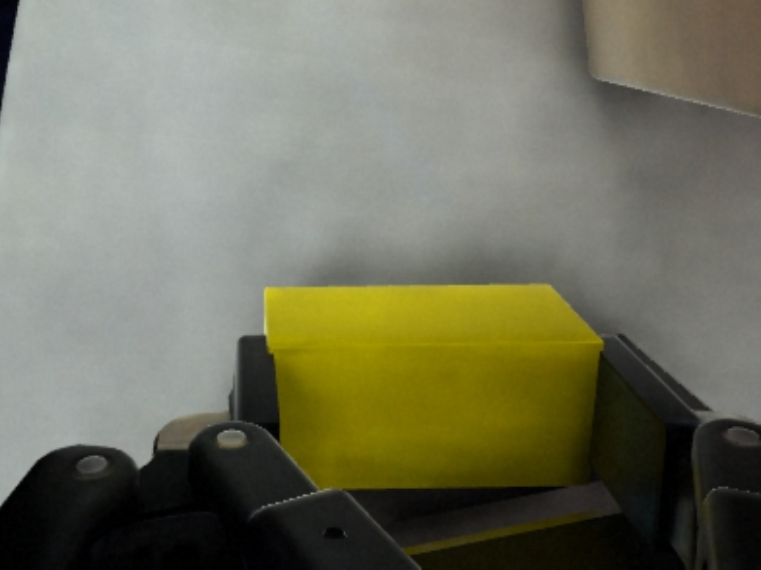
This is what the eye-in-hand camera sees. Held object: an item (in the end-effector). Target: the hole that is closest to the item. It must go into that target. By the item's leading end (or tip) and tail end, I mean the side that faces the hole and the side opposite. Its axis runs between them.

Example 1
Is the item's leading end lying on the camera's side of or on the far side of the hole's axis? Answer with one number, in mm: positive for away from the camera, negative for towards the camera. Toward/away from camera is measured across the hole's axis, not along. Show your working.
Leading end at [414, 447], hole at [493, 474]
Gap along the axis ≈ 7.3 mm
Pushed straight in, it lands at [420, 479]
Its miss has a component of 3.7 px away from the camera
Scale that way ≈ 2.83 px/mm
Offset = 3.7 / 2.83 = 1.3 mm
=> 1.3
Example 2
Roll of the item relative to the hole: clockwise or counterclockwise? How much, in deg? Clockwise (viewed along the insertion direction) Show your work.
Across its leading end, its midline runs from [266, 449] to [562, 445]
Matched to the hole, that would run from [266, 450] to [561, 443]
So it's rolled about 1° clockwise
=> 1° clockwise
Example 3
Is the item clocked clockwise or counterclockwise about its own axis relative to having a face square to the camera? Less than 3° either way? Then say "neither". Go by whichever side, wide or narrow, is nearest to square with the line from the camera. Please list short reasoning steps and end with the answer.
Across its leading end, its midline runs from [266, 449] to [562, 445]
Square to the camera, that would run from [268, 433] to [570, 462]
So it's rolled about 12° counterclockwise
=> Counterclockwise
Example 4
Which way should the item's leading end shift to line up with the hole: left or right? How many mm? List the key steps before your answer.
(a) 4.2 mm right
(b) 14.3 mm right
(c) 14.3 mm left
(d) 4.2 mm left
Leading end at [414, 447], hole at [493, 474]
Gap along the axis ≈ 7.3 mm
Pushed straight in, it lands at [420, 479]
Its miss has a component of 72.5 px left
Scale that way ≈ 5.07 px/mm
Offset = 72.5 / 5.07 = 14.3 mm
=> b
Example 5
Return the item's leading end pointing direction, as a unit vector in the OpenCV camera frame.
[0.00, 0.97, 0.26]
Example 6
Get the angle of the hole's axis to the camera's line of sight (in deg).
58
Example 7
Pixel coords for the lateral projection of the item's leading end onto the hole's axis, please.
[487, 442]
